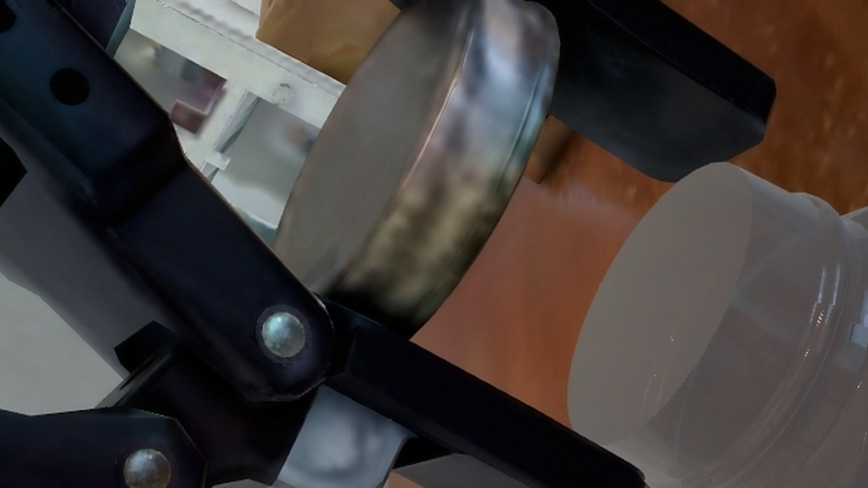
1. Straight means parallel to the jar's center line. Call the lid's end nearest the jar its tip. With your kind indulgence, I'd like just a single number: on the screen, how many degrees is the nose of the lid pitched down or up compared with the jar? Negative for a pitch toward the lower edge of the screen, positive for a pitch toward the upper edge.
-2°

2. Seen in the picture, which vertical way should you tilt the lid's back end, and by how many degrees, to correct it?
Down, 2°

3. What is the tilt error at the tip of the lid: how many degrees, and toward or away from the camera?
3° away from the camera

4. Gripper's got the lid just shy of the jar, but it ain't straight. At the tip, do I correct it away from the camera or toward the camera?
Toward

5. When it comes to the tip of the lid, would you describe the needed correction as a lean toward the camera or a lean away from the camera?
Toward
